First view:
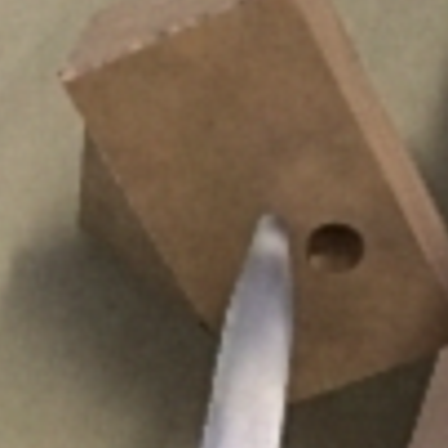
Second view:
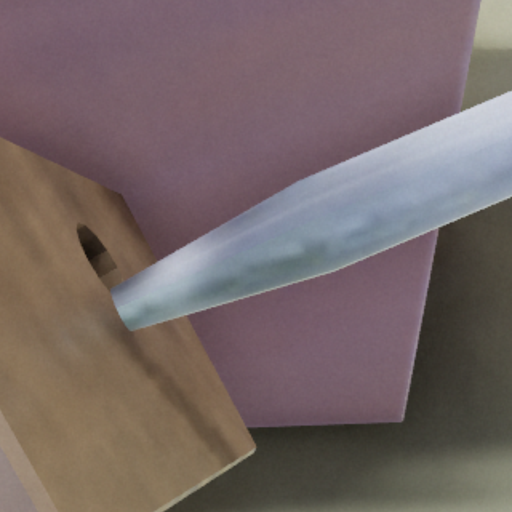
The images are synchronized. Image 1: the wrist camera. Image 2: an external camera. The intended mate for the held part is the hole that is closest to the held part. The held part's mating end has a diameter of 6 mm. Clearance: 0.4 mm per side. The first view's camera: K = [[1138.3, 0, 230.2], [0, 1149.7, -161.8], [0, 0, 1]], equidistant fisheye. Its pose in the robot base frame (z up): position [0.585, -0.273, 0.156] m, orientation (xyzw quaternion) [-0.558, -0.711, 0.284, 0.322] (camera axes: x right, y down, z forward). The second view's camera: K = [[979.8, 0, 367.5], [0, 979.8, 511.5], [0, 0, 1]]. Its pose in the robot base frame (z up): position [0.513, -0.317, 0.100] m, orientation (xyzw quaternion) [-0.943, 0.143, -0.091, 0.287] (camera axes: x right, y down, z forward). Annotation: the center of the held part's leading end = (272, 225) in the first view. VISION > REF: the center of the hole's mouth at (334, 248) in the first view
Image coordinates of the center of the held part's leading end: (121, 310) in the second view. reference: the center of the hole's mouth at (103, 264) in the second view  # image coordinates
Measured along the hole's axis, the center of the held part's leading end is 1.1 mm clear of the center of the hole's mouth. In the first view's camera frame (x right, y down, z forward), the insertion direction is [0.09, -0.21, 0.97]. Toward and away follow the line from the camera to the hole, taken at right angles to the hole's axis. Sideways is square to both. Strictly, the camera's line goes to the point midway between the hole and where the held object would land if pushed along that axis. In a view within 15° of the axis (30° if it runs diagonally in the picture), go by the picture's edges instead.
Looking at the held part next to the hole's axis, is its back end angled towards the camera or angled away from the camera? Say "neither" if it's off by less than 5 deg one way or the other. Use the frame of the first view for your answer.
Away
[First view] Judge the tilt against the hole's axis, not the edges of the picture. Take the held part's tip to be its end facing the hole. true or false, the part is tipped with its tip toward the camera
true
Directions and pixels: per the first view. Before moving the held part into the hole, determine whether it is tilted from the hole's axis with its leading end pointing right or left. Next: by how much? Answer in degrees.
1 deg right
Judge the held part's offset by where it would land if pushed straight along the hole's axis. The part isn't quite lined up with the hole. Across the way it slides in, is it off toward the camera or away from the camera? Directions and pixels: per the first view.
toward
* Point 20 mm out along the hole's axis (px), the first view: (332, 358)
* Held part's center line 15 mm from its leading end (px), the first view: (261, 319)
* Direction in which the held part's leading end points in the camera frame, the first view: [0.11, -0.33, 0.94]
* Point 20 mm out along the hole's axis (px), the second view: (334, 134)
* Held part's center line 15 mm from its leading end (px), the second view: (315, 224)
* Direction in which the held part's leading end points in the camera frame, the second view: [-0.92, 0.40, 0.02]
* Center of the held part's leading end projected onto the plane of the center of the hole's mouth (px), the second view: (108, 317)
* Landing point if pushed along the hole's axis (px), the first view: (273, 220)
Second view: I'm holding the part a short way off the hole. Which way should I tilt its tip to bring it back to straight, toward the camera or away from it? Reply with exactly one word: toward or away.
away
